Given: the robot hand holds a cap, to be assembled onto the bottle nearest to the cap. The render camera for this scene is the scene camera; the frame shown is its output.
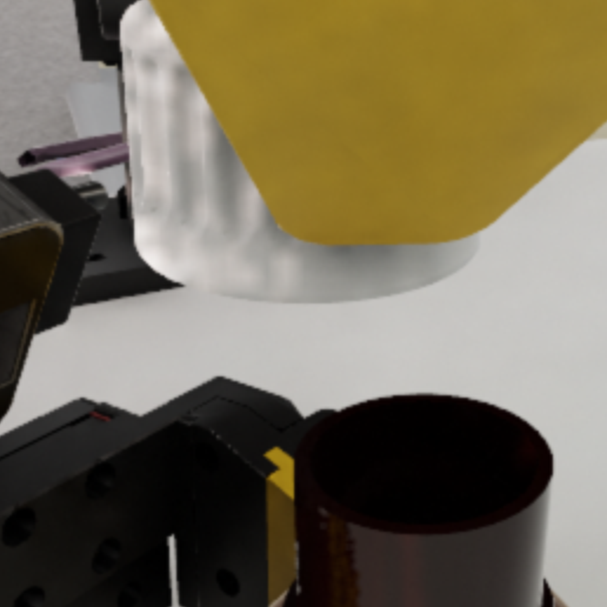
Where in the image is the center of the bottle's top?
[425, 457]

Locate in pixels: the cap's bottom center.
[314, 235]

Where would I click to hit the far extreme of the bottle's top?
[421, 392]

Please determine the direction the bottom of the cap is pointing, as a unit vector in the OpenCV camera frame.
[-0.08, 0.90, 0.42]

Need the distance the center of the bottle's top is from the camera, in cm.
11.8 cm

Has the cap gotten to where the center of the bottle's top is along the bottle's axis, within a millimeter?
No

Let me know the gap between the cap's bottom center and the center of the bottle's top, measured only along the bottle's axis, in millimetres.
23.5

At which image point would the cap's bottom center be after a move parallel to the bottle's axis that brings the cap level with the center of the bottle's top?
[317, 456]

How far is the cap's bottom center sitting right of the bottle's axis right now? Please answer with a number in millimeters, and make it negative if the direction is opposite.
-10.6

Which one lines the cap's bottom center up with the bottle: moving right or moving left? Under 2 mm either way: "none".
Right

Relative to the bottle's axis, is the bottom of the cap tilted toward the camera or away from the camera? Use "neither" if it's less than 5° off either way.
neither
